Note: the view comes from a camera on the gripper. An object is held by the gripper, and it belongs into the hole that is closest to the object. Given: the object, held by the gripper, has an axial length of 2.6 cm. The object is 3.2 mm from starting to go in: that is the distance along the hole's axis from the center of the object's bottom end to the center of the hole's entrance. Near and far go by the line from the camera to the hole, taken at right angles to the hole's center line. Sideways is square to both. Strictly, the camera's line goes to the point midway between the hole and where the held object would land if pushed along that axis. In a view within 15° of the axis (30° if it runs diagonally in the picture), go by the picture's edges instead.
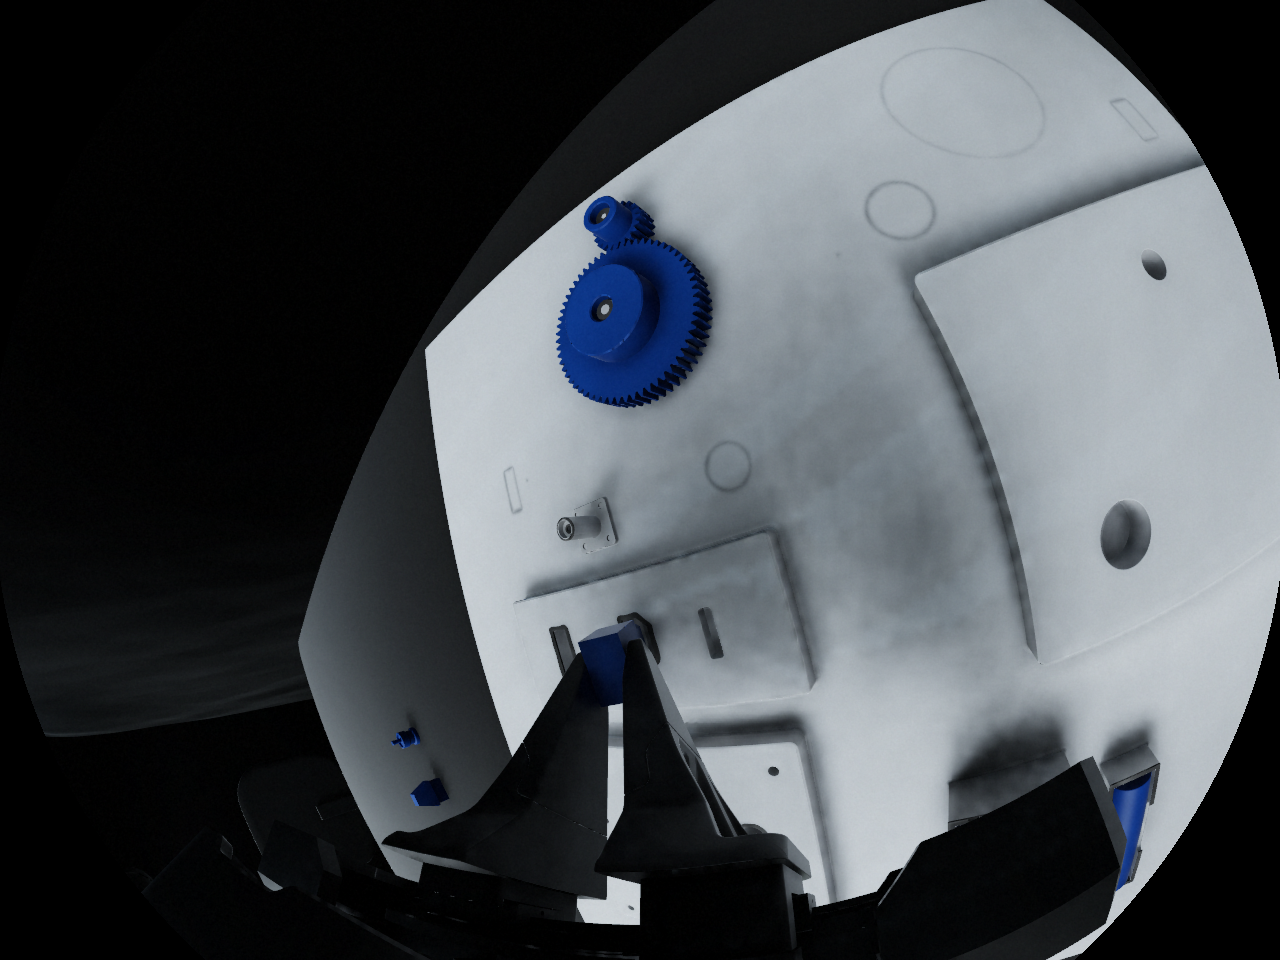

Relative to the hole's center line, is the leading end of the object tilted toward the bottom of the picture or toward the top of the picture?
up

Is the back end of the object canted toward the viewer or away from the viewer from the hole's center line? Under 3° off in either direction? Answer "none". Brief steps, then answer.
Leading end at [634, 645]
20 mm back along its center line: [615, 664]
If it were straight, that would be at [595, 664]
The difference has a component of 15.0 px toward the viewer
At about 2.41 px/mm, that's 15.0 / 2.41 = 6.2 mm
Its back end leans asin(6.2 / 20) = 18° that way, so its leading end points away from the viewer
Final answer: toward
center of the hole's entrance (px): [639, 644]
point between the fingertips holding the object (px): [613, 654]
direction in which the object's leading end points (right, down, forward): [0.25, 0.08, 0.96]
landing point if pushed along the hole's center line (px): [639, 643]
